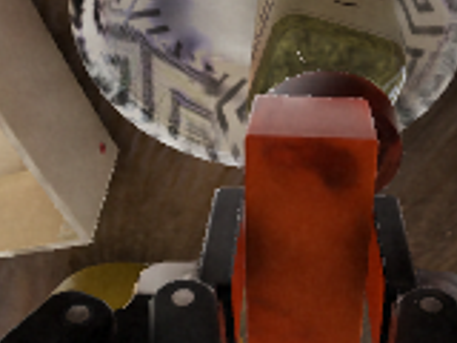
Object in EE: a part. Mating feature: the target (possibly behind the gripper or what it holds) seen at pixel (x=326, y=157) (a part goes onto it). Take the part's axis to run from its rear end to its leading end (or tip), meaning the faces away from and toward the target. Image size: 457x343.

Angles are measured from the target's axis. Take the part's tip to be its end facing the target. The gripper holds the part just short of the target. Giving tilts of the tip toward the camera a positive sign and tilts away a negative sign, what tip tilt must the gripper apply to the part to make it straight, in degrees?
+20°
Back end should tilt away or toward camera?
away
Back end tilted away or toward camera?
toward
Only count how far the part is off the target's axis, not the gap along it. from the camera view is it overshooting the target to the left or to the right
to the left
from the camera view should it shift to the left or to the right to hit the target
to the right
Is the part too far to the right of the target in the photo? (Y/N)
N
